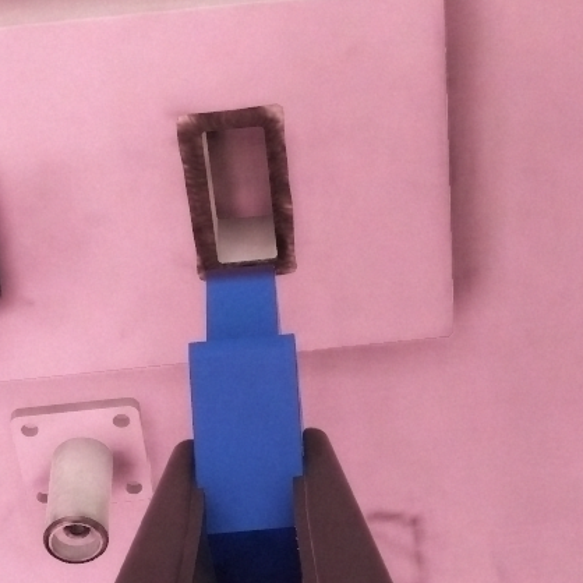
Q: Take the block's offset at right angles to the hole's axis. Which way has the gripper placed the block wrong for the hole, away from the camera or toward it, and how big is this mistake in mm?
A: Toward the camera, 6.0 mm.

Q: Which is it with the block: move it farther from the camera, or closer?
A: Move it farther from the camera, 6.0 mm.

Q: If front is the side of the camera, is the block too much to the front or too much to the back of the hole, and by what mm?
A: Too much to the front, 6.0 mm.

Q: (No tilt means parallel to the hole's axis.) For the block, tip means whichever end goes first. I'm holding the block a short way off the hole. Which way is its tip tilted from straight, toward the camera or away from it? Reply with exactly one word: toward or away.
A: toward

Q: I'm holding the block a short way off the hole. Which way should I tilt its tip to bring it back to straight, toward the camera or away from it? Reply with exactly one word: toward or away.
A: away

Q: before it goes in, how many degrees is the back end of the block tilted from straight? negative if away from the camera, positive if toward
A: -7°
